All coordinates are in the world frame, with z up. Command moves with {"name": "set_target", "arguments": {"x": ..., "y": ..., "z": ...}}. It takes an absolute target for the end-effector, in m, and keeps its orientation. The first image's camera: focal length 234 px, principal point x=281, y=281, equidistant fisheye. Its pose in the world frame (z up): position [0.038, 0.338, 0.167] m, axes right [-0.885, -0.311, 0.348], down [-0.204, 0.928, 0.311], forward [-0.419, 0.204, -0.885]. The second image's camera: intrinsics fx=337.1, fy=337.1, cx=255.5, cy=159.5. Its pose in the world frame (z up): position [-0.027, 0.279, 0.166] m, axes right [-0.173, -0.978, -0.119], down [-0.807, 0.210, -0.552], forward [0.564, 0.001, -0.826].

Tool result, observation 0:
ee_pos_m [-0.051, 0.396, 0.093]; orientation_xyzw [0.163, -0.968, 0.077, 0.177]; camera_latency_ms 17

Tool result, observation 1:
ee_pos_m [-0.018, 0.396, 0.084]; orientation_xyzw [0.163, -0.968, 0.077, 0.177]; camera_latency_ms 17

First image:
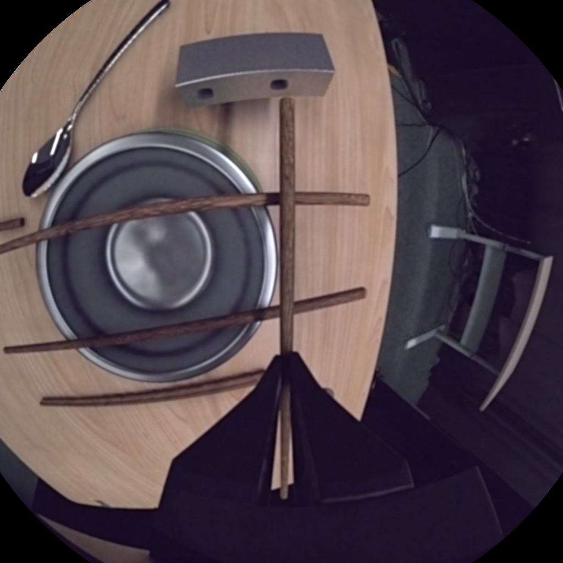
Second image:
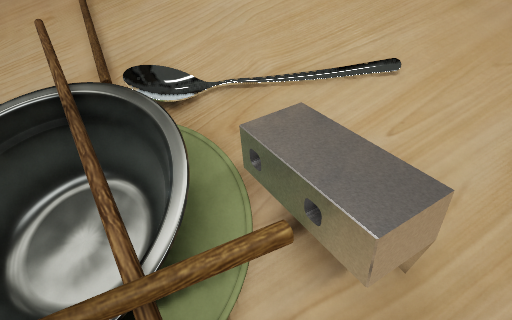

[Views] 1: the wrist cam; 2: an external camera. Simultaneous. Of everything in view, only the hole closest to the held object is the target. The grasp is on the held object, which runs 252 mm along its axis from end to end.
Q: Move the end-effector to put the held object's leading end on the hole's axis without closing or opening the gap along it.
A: {"name": "set_target", "arguments": {"x": -0.016, "y": 0.397, "z": 0.083}}
